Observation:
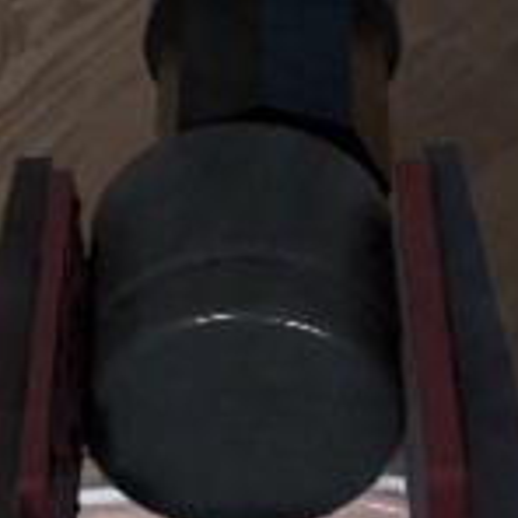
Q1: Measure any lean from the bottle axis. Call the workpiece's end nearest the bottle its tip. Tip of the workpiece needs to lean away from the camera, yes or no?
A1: No

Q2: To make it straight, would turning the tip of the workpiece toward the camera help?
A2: Yes

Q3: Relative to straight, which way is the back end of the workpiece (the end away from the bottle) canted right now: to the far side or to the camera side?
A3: Camera side

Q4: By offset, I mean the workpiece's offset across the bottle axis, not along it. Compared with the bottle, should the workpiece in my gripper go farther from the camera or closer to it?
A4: It should go farther from the camera.

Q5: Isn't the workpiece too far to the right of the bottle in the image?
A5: No

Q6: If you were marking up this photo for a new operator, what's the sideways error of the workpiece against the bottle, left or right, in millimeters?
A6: Left, 3 mm
